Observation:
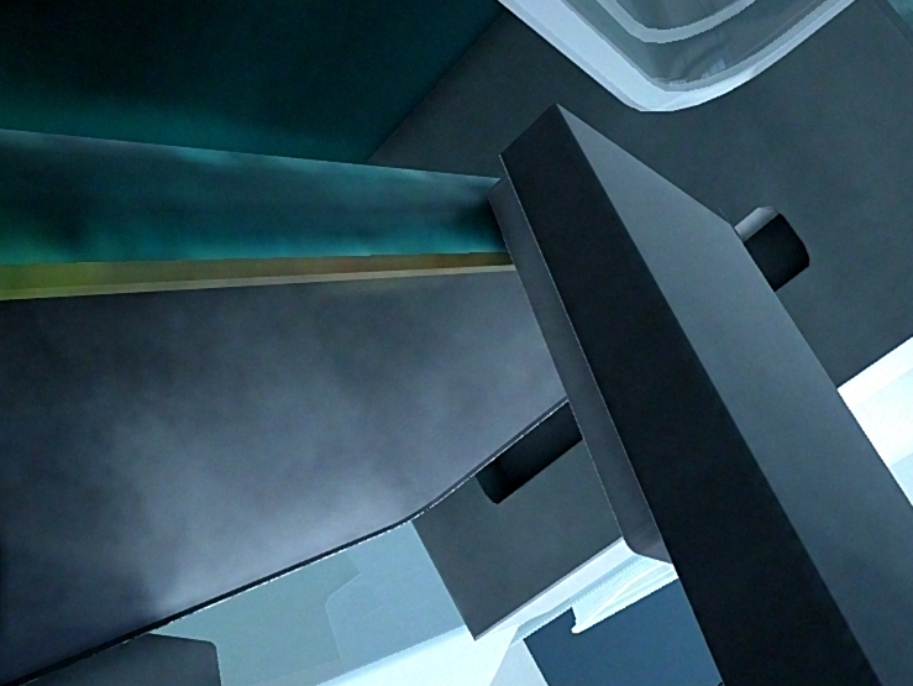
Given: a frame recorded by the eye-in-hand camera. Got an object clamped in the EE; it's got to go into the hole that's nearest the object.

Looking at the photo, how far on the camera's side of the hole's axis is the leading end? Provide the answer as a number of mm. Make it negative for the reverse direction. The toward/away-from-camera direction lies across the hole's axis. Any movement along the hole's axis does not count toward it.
3.9

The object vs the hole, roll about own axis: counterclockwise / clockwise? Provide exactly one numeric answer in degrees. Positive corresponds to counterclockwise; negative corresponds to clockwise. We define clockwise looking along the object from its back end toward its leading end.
0

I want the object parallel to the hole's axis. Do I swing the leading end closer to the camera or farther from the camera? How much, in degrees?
7 degrees closer

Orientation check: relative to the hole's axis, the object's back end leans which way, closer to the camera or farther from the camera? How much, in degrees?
7 degrees closer
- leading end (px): (556, 373)
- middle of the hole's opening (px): (619, 366)
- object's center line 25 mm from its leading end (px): (483, 392)
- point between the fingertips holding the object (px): (321, 463)
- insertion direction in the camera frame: [0.59, -0.03, 0.81]
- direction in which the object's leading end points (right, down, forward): [0.48, -0.08, 0.87]
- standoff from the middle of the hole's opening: 28.0 mm
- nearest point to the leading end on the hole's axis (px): (536, 373)
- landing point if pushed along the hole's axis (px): (638, 366)
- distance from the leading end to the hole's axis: 3.9 mm
